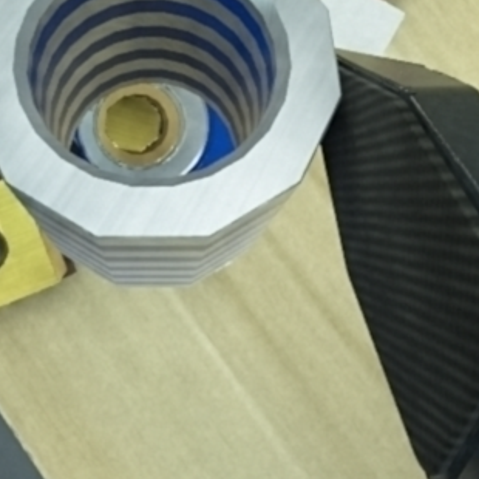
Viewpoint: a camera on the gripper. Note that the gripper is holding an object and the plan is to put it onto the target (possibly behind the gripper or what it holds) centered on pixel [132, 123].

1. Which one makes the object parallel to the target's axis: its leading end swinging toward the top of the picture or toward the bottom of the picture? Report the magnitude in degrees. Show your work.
Leading end at (152, 161)
30 mm back along its center line: (151, 97)
If it were straight, that would be at (149, 175)
The difference has a component of 77.8 px toward the top of the picture
At about 6.97 px/mm, that's 77.8 / 6.97 = 11.2 mm
Its back end leans asin(11.2 / 30) = 22° that way, so its leading end points toward the bottom of the picture
Final answer: up, 22°
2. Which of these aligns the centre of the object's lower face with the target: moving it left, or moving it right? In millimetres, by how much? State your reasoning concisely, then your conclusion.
Leading end at (152, 161), target at (132, 123)
Gap along the axis ≈ 10.9 mm
Pushed straight on, it lands at (152, 157)
Its miss has a component of 20.2 px right
Scale that way ≈ 4.77 px/mm
Offset = 20.2 / 4.77 = 4.2 mm
Final answer: left, 4.2 mm
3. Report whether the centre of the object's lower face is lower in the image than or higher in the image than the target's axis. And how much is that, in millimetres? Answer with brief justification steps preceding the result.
Leading end at (152, 161), target at (132, 123)
Gap along the axis ≈ 10.9 mm
Pushed straight on, it lands at (152, 157)
Its miss has a component of 34.0 px toward the bottom of the picture
Scale that way ≈ 4.79 px/mm
Offset = 34.0 / 4.79 = 7.1 mm
Final answer: lower, 7.1 mm
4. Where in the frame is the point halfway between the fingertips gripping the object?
(149, 63)
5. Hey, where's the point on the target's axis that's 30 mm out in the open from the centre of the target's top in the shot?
(124, 125)
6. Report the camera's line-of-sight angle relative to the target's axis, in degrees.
3°
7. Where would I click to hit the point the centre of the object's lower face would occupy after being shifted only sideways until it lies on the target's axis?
(129, 124)
